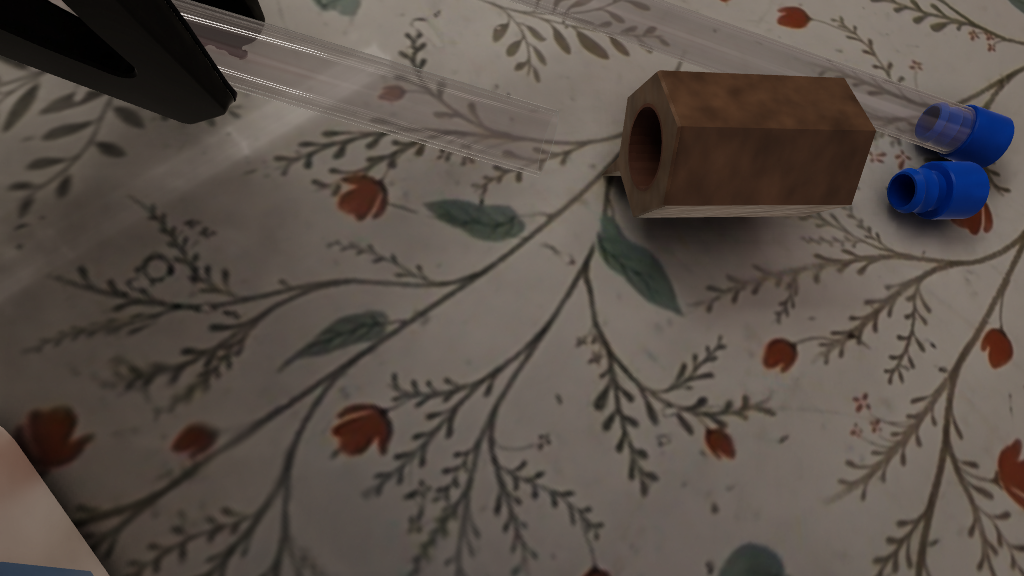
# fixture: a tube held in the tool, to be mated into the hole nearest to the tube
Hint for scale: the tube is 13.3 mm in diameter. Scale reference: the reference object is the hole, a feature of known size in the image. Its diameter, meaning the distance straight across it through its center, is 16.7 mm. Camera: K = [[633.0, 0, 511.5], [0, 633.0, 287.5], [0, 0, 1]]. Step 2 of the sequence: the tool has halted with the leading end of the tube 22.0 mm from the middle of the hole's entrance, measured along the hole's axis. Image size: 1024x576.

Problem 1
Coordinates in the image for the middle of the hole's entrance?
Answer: (644, 147)
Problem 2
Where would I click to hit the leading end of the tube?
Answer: (547, 143)
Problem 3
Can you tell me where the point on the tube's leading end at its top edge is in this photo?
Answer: (557, 110)
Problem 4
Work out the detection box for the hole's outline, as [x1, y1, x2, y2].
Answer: [629, 106, 661, 188]
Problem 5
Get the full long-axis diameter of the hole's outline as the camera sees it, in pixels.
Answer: 82 px
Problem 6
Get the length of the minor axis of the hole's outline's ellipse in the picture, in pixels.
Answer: 32 px
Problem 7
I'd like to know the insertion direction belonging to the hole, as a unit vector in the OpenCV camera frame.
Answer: [0.98, -0.03, 0.20]
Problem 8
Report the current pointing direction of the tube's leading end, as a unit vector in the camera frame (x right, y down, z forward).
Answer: [0.96, 0.24, 0.16]
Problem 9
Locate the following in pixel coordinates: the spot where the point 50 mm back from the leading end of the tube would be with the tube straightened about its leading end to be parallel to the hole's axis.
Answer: (282, 139)
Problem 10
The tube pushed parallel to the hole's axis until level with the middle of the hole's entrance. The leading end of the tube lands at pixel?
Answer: (651, 145)
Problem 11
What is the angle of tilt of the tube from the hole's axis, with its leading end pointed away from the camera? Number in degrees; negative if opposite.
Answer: -6
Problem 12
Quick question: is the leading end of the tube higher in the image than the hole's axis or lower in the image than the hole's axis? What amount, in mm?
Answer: Higher, 0.5 mm
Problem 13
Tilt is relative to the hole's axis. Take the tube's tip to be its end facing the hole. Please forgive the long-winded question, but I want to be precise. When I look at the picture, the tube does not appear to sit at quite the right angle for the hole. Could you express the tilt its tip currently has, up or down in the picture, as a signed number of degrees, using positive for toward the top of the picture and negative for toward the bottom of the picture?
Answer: -15°
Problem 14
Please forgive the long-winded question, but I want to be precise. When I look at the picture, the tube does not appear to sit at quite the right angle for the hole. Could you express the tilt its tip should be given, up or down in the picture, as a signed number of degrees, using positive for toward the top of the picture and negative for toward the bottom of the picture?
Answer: +15°
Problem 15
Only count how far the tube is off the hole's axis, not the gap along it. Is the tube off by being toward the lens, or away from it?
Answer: Toward the lens, 3.4 mm.
